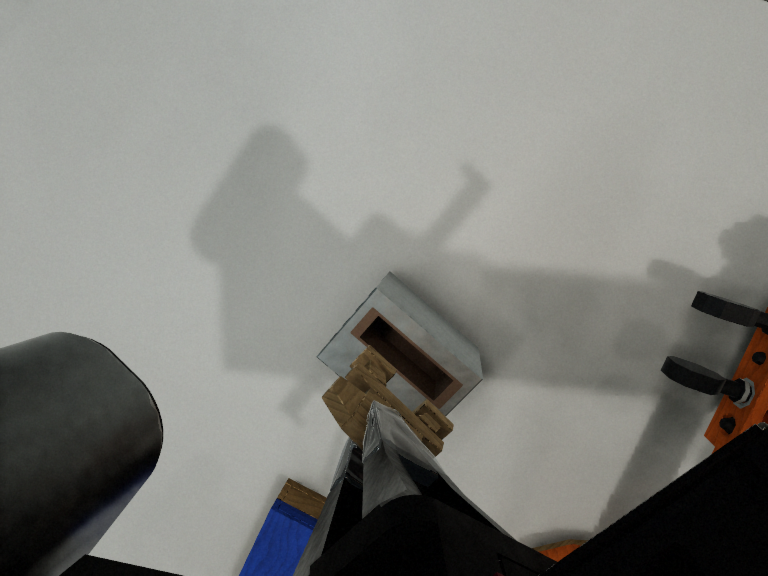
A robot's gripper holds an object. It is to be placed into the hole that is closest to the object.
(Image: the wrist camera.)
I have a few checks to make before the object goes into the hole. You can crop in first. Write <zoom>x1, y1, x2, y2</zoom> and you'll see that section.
<zoom>290, 240, 530, 480</zoom>
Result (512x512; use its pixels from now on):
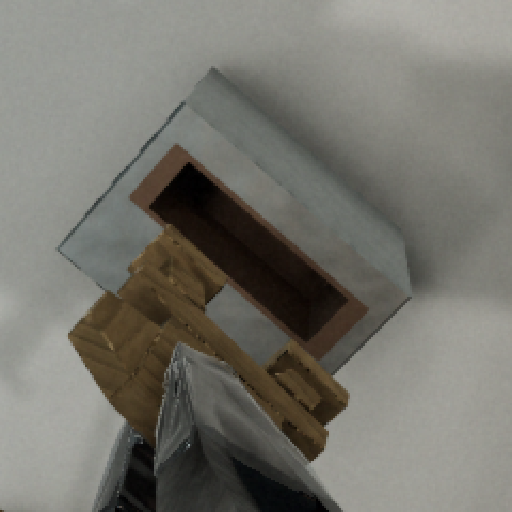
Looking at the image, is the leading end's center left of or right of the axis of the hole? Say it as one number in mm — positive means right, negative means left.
2.6
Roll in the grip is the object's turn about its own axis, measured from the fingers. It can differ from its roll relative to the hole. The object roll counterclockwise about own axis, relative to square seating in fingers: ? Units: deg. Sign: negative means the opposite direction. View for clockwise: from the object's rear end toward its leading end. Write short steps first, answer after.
Across its leading end, its midline runs from [151, 241] to [330, 411]
Square in the fingers, that would run from [150, 243] to [332, 409]
So it's rolled about 1° clockwise
=> -1
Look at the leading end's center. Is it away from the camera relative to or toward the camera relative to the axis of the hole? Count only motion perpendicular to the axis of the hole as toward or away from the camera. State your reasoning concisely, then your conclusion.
Leading end at [240, 326], hole at [248, 253]
Gap along the axis ≈ 52.3 mm
Pushed straight in, it lands at [264, 236]
Its miss has a component of 20.5 px toward the camera
Scale that way ≈ 4.0 px/mm
Offset = 20.5 / 4.0 = 5.1 mm
=> Toward
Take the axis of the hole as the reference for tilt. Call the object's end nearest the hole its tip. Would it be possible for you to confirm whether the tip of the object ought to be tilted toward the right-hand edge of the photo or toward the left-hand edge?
It ought to be tilted toward the left-hand edge.
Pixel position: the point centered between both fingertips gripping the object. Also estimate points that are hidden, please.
[193, 379]
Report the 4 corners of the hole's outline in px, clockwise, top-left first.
[188, 161], [349, 299], [306, 343], [148, 207]
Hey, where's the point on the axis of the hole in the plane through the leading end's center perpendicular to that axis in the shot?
[221, 346]
